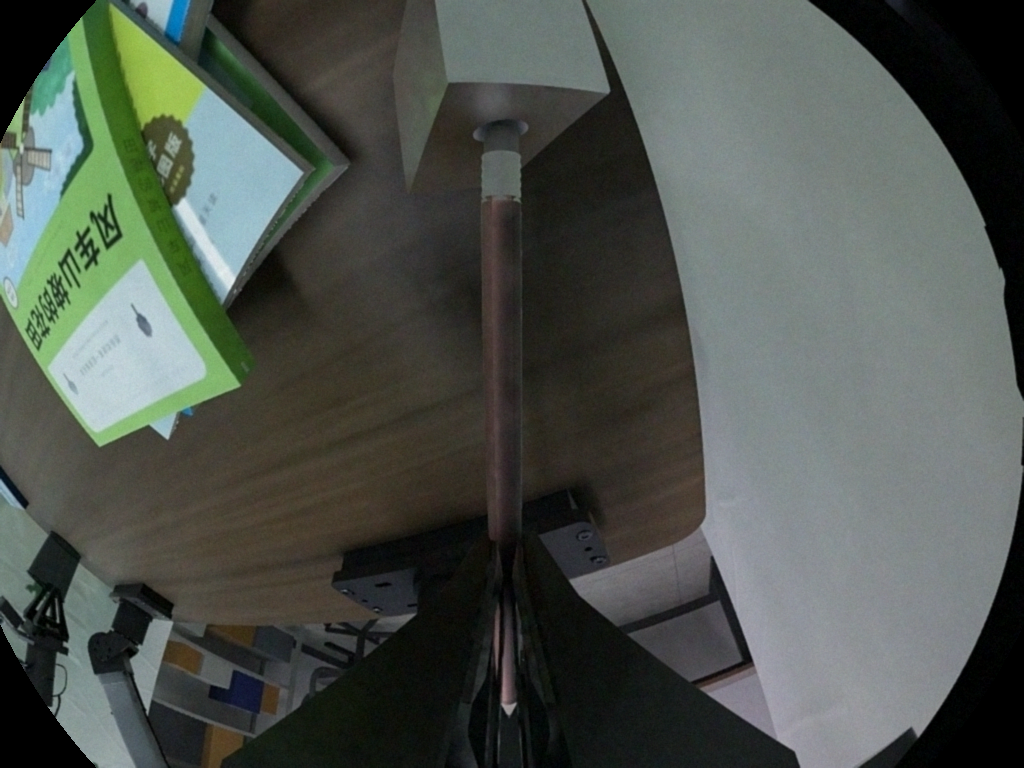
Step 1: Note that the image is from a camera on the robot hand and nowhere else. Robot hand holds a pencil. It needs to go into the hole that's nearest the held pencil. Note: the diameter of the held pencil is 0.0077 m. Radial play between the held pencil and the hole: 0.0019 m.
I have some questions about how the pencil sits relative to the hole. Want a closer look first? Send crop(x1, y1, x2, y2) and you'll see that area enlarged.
crop(400, 80, 610, 290)
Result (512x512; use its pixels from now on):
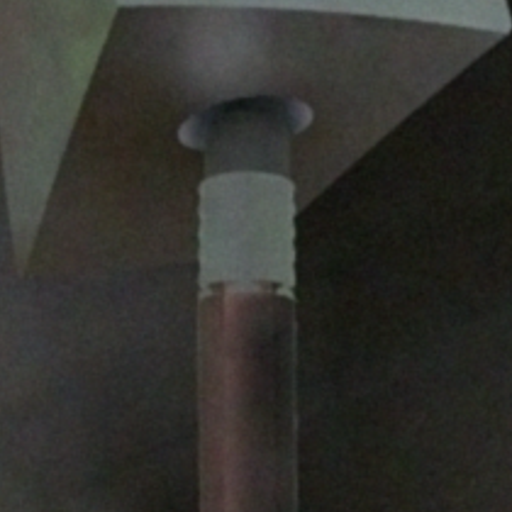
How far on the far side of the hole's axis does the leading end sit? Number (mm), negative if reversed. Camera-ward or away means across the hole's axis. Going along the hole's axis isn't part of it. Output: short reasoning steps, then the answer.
Leading end at (246, 122), hole at (245, 125)
Gap along the axis ≈ 0.7 mm
Pushed straight in, it lands at (245, 115)
Its miss has a component of 10.2 px to the near side
Scale that way ≈ 4.7 px/mm
Offset = 10.2 / 4.7 = 2.2 mm
So: -2.2
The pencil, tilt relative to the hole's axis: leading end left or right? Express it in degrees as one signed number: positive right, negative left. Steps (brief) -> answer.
Leading end at (246, 122)
30 mm back along its center line: (247, 472)
If it were straight, that would be at (307, 467)
The difference has a component of 60.0 px left
At about 12.64 px/mm, that's 60.0 / 12.64 = 4.7 mm
Its back end leans asin(4.7 / 30) = 9° that way, so its leading end points right
So: 9
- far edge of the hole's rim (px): (250, 149)
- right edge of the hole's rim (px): (313, 114)
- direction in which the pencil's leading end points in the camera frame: [-0.01, -0.97, -0.24]
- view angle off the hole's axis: 66°
